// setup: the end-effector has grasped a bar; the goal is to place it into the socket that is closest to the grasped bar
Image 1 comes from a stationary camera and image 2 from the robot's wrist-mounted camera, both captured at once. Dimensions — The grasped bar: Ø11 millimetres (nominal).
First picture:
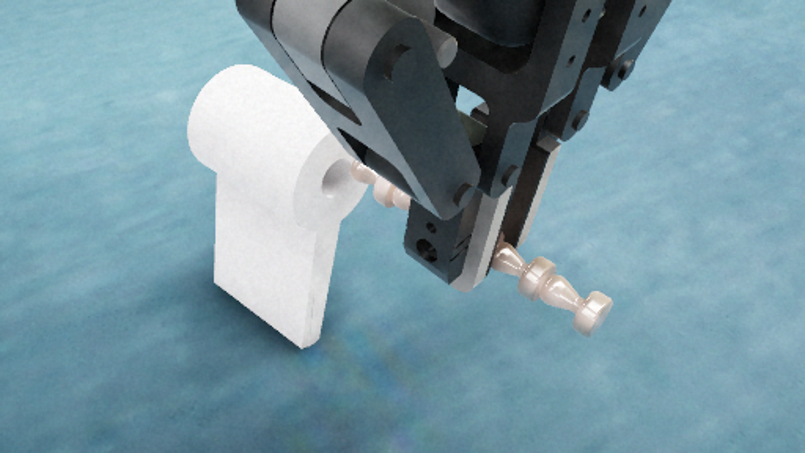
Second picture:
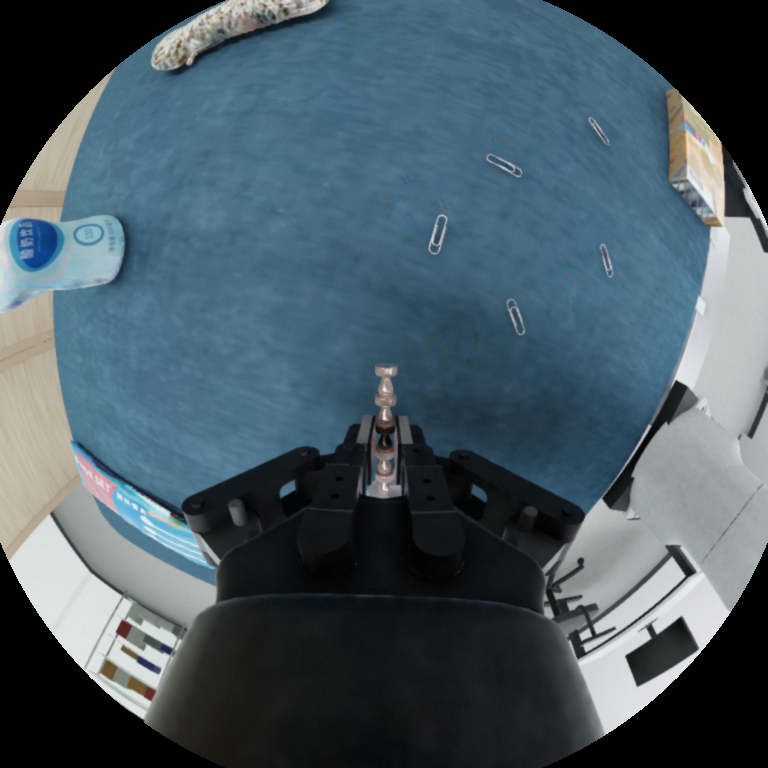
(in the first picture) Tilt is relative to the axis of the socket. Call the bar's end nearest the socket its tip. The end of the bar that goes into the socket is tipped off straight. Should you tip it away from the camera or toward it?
away
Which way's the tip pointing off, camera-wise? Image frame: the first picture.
Toward the camera.
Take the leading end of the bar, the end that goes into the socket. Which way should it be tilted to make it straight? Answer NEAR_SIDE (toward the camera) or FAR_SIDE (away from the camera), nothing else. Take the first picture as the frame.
FAR_SIDE
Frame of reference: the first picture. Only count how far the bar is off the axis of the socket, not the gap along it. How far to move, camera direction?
3.1 mm toward the camera.
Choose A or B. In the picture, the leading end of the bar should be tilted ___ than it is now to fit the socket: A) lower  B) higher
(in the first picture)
A
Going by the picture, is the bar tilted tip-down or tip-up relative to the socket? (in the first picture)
tip-up
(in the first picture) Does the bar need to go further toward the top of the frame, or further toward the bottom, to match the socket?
Further toward the bottom
